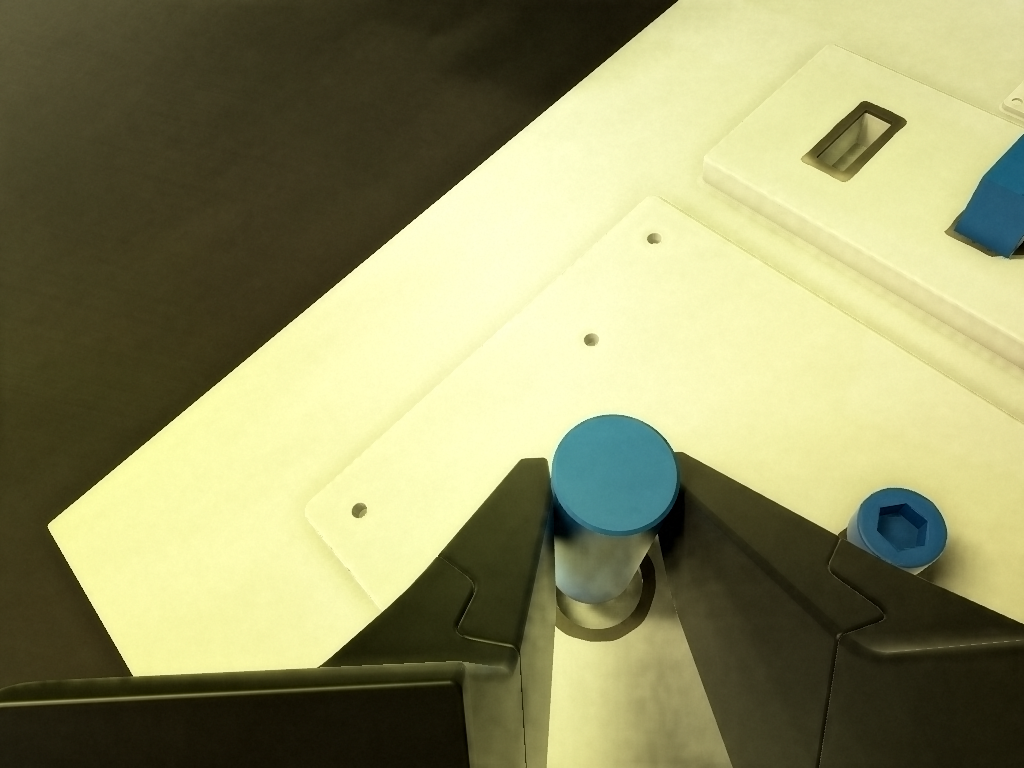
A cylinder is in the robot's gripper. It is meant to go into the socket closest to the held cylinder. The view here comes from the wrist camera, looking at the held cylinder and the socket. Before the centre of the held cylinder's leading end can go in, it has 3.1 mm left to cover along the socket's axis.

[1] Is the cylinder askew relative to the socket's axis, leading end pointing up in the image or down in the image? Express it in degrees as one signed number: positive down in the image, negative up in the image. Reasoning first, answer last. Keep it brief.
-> Leading end at (590, 560)
30 mm back along its center line: (603, 514)
If it were straight, that would be at (574, 510)
The difference has a component of 5.1 px down in the image
At about 6.52 px/mm, that's 5.1 / 6.52 = 0.8 mm
Its rear end leans asin(0.8 / 30) = 2° that way, so its leading end points up in the image
=> -2
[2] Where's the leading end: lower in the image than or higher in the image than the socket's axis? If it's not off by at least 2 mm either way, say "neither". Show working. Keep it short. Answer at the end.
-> Leading end at (590, 560), socket at (596, 581)
Gap along the axis ≈ 3.1 mm
Pushed straight in, it lands at (592, 564)
Its miss has a component of 17.3 px up in the image
Scale that way ≈ 5.37 px/mm
Offset = 17.3 / 5.37 = 3.2 mm
=> higher
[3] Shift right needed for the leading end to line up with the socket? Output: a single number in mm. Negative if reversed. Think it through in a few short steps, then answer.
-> Leading end at (590, 560), socket at (596, 581)
Gap along the axis ≈ 3.1 mm
Pushed straight in, it lands at (592, 564)
Its miss has a component of 2.9 px left
Scale that way ≈ 5.35 px/mm
Offset = 2.9 / 5.35 = 0.5 mm
=> 0.5
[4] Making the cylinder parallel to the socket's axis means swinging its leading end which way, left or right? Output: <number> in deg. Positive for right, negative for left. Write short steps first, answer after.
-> Leading end at (590, 560)
30 mm back along its center line: (603, 514)
If it were straight, that would be at (574, 510)
The difference has a component of 29.0 px right
At about 6.75 px/mm, that's 29.0 / 6.75 = 4.3 mm
Its rear end leans asin(4.3 / 30) = 8° that way, so its leading end points left
=> 8
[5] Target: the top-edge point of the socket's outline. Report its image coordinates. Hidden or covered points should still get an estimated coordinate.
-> (593, 535)
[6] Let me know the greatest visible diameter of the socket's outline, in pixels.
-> 94 px
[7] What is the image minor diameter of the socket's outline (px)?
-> 91 px
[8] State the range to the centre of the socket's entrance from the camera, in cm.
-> 14.2 cm
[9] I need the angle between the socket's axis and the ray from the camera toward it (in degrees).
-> 13°
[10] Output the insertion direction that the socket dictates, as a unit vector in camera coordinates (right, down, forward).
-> [0.18, 0.46, 0.87]
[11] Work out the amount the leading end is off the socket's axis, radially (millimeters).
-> 3.3 mm
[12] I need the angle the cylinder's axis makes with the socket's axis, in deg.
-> 8°
